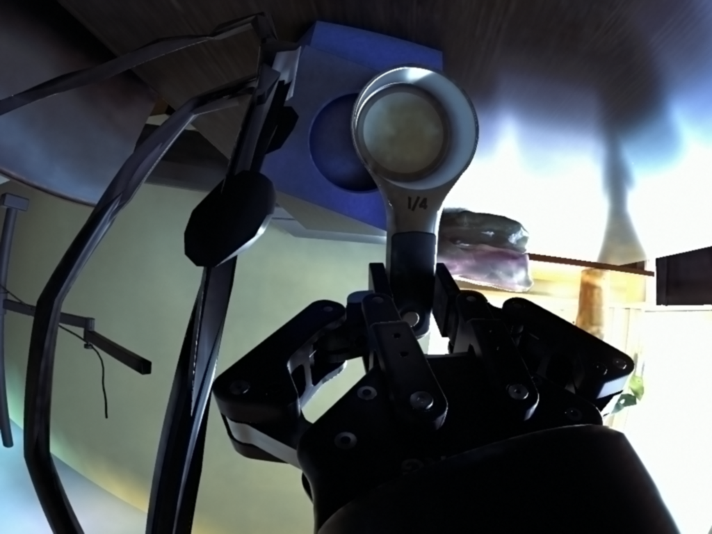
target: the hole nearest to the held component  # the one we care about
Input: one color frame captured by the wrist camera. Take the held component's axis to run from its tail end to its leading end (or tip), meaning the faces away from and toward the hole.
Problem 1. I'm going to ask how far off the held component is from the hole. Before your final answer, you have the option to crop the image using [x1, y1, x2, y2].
[200, 30, 520, 350]
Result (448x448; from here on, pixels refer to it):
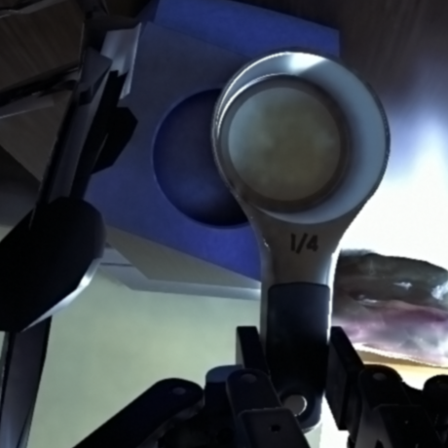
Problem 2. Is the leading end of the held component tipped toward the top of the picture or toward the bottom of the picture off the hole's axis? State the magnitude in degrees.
2° down
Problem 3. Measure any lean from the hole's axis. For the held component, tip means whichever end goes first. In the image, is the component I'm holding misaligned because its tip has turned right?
No
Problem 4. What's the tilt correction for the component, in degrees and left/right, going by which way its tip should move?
4° right
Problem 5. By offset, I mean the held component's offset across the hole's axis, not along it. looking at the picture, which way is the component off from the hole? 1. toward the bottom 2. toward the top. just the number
2
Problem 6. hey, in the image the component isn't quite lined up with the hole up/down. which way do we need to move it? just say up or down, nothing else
down
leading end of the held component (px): (285, 143)
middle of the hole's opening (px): (226, 155)
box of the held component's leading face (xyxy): [212, 74, 352, 215]
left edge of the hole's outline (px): (150, 156)
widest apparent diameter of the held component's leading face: 143 px
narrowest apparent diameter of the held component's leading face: 136 px
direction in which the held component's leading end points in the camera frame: [-0.13, -0.29, 0.95]
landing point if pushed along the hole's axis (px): (282, 144)
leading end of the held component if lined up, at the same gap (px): (227, 155)
